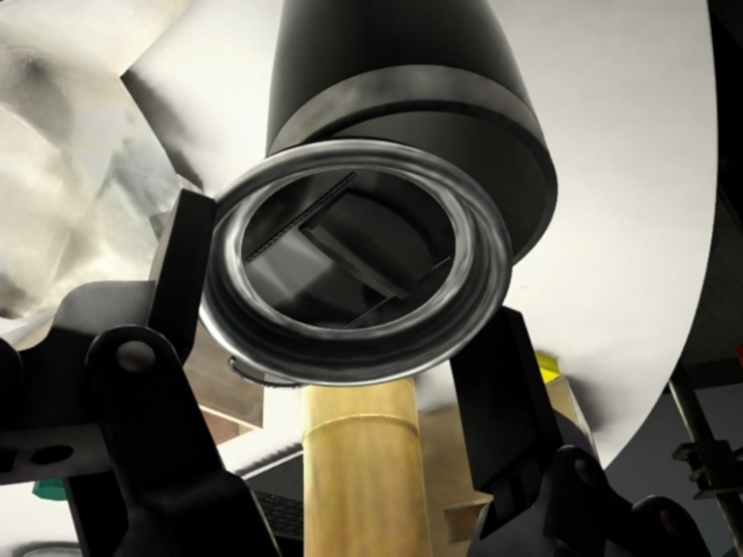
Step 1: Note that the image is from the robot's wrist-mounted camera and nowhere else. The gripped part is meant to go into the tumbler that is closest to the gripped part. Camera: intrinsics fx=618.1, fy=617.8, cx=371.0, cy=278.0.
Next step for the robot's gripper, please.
Swing the gripped part's back end 9° away from the viewer, pivoting on its leading end. Move the gripped part 15.1 mm to the right and 1.5 mm away from the viewer. Then guide it straight in.
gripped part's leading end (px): (349, 254)
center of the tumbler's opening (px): (409, 221)
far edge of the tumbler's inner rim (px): (413, 298)
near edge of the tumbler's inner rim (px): (405, 111)
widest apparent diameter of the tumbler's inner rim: 274 px
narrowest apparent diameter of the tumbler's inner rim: 185 px
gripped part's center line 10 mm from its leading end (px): (351, 284)
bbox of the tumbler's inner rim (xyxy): [275, 112, 546, 299]
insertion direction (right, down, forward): [-0.07, -0.79, 0.60]
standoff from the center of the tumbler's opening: 9.5 mm
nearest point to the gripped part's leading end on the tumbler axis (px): (414, 251)
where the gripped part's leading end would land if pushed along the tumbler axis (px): (347, 223)
